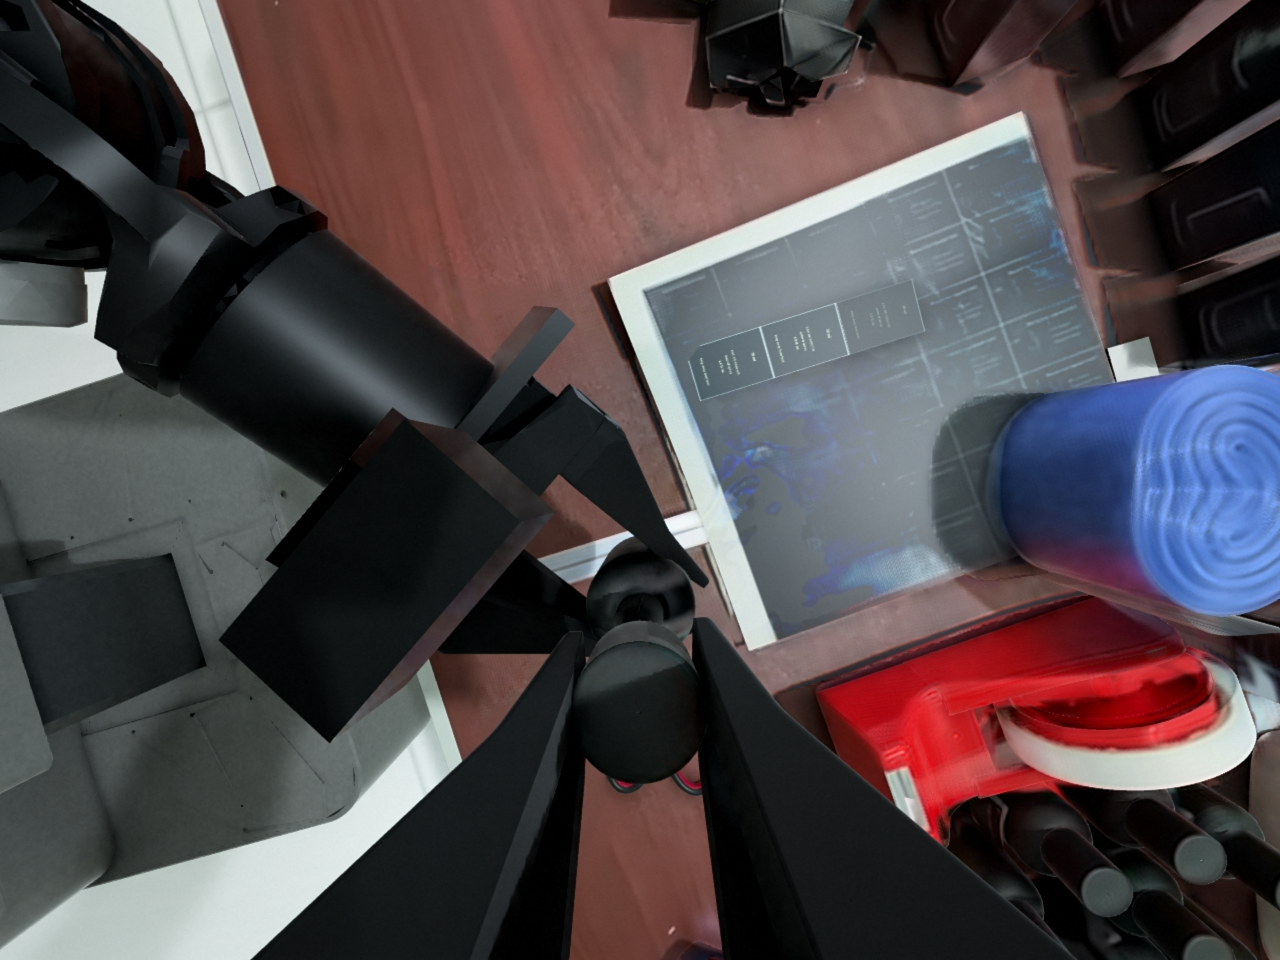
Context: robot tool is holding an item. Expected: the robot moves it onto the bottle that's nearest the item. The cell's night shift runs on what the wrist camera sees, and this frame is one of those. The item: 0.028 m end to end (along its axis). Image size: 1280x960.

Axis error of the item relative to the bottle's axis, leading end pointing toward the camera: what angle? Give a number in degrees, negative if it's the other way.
-9
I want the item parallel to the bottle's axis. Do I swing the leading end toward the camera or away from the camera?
Toward
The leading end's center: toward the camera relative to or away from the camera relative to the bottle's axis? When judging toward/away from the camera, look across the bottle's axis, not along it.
Toward
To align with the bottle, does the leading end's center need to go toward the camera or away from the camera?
Away
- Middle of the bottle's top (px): [636, 635]
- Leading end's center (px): [640, 674]
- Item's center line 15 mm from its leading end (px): [639, 692]
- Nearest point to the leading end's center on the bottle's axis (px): [624, 697]
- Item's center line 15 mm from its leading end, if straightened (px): [636, 705]
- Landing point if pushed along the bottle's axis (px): [647, 618]
